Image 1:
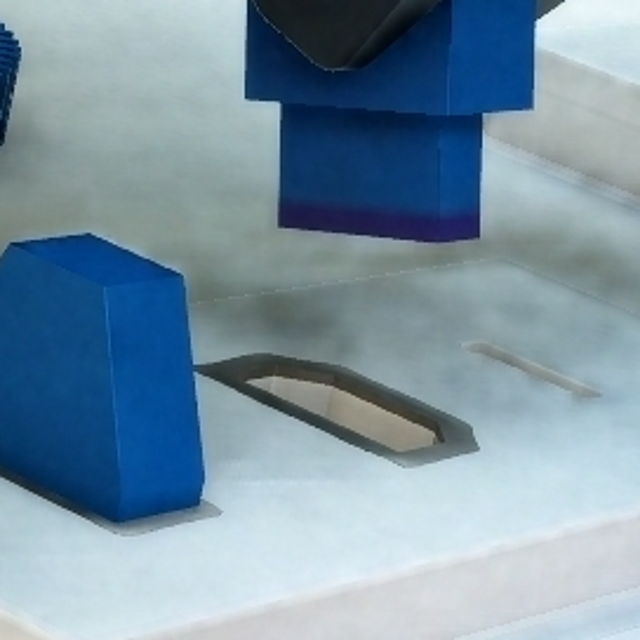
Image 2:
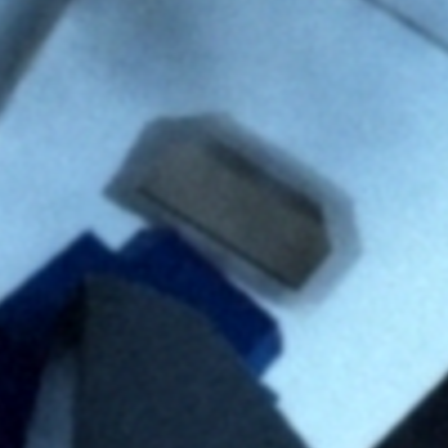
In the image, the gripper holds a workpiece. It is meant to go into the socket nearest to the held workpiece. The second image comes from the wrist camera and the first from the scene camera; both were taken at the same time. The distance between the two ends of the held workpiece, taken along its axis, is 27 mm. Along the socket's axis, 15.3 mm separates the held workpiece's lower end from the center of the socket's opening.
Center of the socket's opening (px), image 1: (349, 405)
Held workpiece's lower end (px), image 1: (385, 231)
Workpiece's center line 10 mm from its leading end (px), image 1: (388, 110)
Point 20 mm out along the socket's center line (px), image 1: (401, 178)
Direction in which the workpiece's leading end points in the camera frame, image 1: [-0.03, 0.99, 0.10]
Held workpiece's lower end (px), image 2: (201, 302)
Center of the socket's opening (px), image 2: (242, 208)
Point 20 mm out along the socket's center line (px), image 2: (192, 335)
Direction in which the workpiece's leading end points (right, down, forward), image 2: [0.50, -0.42, 0.76]
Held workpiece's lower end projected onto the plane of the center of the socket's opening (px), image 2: (239, 207)
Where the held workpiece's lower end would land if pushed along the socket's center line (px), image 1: (346, 404)
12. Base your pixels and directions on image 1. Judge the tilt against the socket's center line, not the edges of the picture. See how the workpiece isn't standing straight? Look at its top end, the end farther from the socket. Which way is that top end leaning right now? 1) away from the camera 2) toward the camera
1
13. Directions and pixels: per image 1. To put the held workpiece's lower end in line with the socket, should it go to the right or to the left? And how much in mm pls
0 mm
